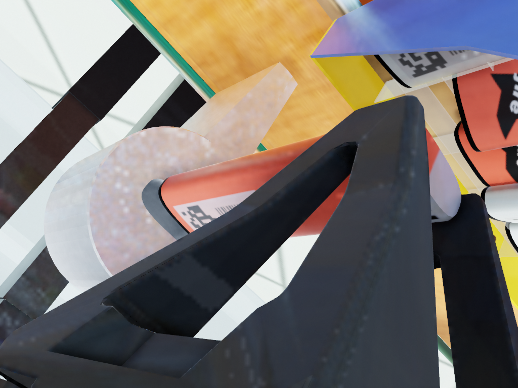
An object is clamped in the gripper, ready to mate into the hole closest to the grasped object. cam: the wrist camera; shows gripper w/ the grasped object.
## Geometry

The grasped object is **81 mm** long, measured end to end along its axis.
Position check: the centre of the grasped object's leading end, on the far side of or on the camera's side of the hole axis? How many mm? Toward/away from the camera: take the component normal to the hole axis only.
Far side, 0.6 mm
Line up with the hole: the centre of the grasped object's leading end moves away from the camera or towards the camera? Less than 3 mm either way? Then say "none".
none
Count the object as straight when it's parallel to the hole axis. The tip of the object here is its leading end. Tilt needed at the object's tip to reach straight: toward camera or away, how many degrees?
Away, 8°
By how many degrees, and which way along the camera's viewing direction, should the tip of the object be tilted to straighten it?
8° away from the camera
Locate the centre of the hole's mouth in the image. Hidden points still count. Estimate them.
(176, 214)
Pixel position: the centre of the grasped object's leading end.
(189, 211)
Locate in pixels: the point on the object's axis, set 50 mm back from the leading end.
(315, 188)
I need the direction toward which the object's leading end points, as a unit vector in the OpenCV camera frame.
[-0.67, 0.13, 0.73]
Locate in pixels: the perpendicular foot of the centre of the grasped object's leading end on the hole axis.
(187, 212)
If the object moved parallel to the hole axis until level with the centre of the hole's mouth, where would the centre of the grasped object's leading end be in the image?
(178, 213)
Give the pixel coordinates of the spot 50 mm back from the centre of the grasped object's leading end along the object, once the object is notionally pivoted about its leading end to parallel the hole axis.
(293, 192)
